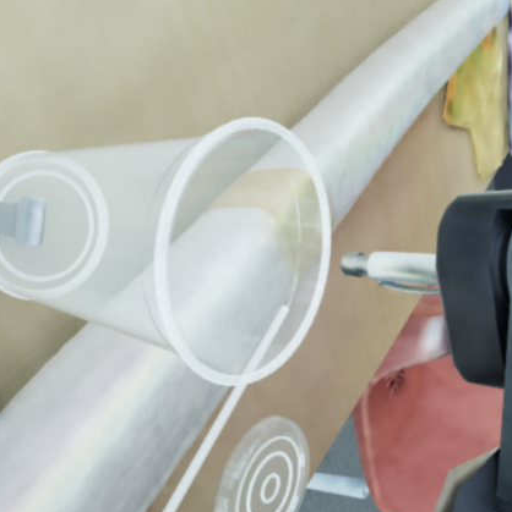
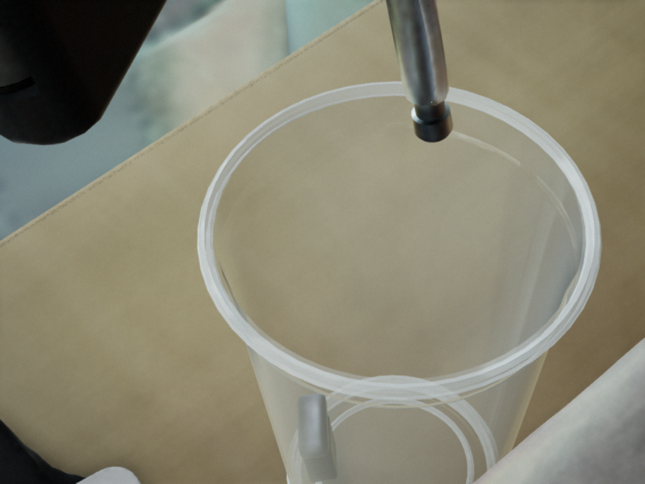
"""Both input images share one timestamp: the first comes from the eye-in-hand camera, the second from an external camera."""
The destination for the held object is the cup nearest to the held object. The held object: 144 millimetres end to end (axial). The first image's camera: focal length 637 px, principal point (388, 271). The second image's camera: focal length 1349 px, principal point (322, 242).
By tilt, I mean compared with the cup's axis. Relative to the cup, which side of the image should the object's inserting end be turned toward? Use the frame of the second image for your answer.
Left

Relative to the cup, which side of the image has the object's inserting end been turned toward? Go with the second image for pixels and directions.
Right

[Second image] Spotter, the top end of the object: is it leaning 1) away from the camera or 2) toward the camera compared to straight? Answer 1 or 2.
1

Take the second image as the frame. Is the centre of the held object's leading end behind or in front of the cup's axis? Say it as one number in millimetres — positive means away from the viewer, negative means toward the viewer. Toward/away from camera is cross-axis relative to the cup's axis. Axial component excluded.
1.0
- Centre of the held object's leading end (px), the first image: (347, 263)
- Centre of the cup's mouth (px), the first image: (262, 254)
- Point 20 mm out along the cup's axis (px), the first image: (310, 260)
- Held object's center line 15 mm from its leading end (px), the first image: (383, 266)
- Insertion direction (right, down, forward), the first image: [-0.89, -0.11, 0.44]
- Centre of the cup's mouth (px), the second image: (398, 222)
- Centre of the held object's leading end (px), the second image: (434, 130)
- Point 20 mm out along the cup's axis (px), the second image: (399, 164)
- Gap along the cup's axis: 30.2 mm
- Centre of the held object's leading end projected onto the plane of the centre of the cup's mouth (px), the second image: (429, 219)
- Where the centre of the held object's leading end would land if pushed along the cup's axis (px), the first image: (275, 254)

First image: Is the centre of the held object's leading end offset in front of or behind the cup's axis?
Behind

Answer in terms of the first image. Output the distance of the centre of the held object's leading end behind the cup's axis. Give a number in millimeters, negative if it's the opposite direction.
7.3
